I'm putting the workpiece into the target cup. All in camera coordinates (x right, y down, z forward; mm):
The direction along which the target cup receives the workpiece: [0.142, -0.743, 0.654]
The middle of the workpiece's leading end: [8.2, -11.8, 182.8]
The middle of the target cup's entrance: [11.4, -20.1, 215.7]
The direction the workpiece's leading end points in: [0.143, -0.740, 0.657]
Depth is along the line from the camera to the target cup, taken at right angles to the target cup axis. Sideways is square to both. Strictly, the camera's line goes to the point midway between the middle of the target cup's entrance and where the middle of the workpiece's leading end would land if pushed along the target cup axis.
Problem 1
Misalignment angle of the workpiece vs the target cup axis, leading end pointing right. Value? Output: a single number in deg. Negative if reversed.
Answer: 0
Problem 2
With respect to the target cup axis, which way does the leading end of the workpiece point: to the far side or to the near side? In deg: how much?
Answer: 0°
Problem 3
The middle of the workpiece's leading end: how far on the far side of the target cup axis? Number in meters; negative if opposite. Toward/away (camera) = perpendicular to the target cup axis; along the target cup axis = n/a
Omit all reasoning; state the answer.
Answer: -0.0192
